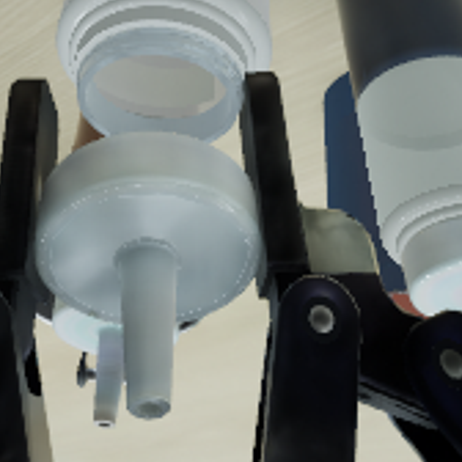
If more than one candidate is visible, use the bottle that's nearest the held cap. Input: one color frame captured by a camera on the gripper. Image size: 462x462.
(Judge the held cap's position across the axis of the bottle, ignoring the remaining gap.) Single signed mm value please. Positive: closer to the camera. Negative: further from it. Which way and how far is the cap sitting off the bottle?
-4.1
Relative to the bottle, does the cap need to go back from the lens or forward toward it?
Forward toward the lens, 4.1 mm.
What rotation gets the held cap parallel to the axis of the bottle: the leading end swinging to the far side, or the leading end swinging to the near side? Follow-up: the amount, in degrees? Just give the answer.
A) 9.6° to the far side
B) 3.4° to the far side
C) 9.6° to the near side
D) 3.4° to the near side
C
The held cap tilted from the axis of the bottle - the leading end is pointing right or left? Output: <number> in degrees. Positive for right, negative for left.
-4.8
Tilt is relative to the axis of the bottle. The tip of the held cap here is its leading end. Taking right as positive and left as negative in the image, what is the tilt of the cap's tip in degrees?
-4.8°
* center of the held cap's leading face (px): (147, 208)
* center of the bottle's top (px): (157, 104)
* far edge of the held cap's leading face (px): (142, 276)
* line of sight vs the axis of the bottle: 52.4°
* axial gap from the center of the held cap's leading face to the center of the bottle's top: 20.6 mm
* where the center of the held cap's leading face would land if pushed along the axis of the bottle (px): (156, 116)
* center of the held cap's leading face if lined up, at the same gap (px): (149, 196)
